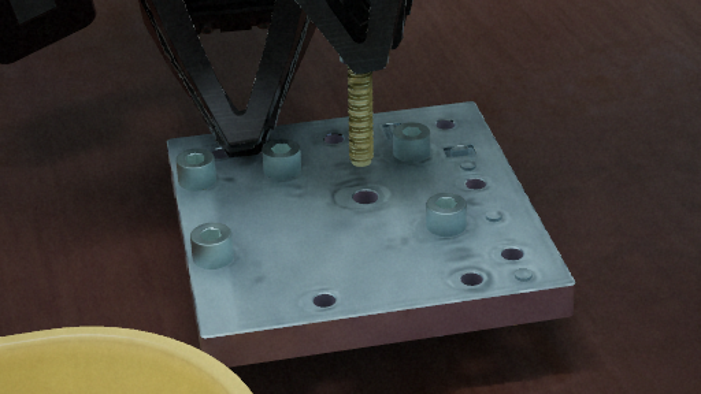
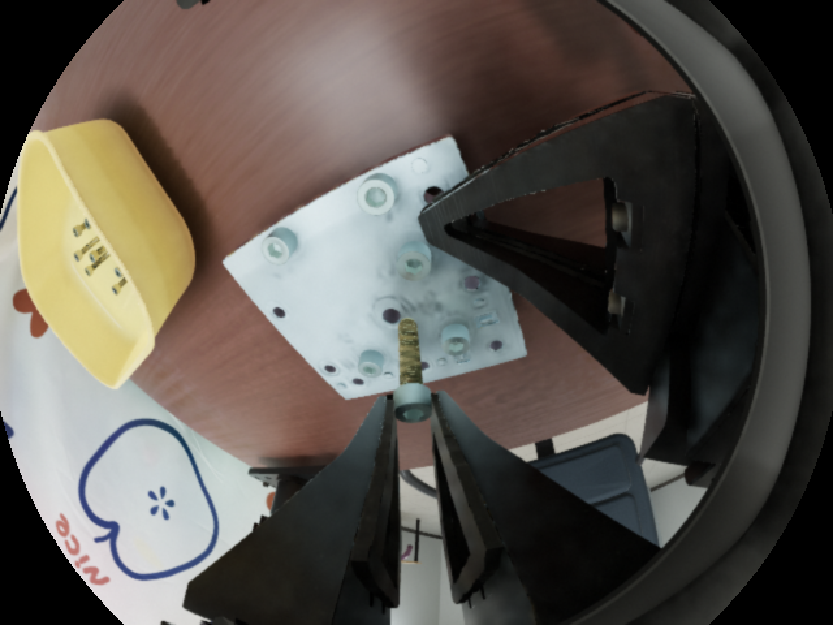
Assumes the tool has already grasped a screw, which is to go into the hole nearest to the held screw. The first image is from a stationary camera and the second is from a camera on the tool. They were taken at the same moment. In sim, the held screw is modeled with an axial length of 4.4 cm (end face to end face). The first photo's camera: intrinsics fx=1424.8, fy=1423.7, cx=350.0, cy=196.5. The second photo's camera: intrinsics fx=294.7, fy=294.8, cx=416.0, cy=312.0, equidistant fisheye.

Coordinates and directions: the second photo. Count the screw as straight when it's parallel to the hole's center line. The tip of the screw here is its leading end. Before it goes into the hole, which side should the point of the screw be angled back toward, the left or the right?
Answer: It should be angled back toward the right.
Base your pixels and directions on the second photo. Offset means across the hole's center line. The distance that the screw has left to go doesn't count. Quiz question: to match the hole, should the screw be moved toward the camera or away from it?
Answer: Away from it
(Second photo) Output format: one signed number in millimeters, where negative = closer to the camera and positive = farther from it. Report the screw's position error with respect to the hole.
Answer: -4.2
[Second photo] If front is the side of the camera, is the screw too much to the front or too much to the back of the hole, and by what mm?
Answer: Too much to the front, 4.2 mm.
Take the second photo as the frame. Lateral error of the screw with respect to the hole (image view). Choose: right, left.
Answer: Right
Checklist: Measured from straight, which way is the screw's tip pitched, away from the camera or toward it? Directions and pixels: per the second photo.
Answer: The tip is pitched 2° away from the camera.
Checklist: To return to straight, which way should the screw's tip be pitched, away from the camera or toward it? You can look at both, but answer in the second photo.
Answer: The tip should be pitched 2° toward the camera.
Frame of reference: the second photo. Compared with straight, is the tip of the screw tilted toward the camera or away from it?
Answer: The tip is tilted 2° away from the camera.
